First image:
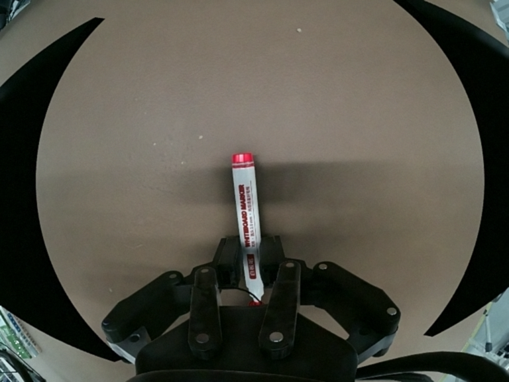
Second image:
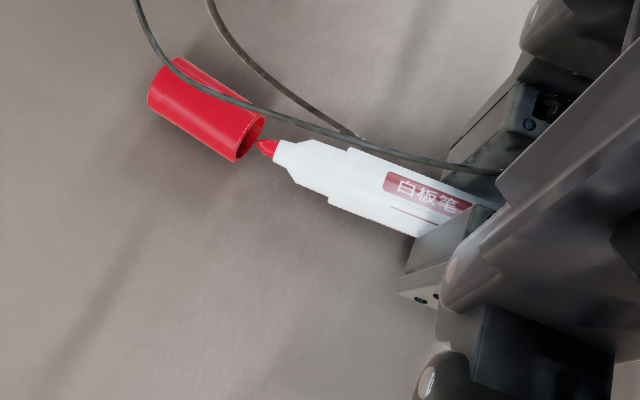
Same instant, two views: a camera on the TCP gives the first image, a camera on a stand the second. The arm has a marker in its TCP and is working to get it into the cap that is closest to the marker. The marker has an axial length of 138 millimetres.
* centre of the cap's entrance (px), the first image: (257, 305)
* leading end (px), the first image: (257, 304)
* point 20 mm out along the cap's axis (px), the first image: (259, 289)
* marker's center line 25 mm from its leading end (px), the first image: (255, 283)
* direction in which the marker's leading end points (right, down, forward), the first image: [0.09, 0.98, 0.19]
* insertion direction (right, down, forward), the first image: [-0.11, 0.98, 0.17]
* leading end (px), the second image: (257, 142)
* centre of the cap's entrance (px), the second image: (250, 138)
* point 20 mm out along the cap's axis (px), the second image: (309, 177)
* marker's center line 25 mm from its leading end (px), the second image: (341, 175)
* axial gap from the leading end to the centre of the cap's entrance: 2.7 mm
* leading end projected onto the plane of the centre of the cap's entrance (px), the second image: (248, 137)
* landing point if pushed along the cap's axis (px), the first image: (257, 306)
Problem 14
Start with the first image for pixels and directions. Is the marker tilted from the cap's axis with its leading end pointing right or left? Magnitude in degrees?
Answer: 12 degrees right
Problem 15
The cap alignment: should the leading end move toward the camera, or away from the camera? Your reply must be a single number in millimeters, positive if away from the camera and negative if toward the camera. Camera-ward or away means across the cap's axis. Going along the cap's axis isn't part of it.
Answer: 1.7
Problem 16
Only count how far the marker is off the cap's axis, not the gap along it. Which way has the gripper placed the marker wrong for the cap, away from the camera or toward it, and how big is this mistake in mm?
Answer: Toward the camera, 1.7 mm.
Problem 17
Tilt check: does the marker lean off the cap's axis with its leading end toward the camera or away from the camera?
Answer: away
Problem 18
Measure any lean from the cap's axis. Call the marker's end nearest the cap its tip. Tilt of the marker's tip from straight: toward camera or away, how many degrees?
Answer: Away, 2°
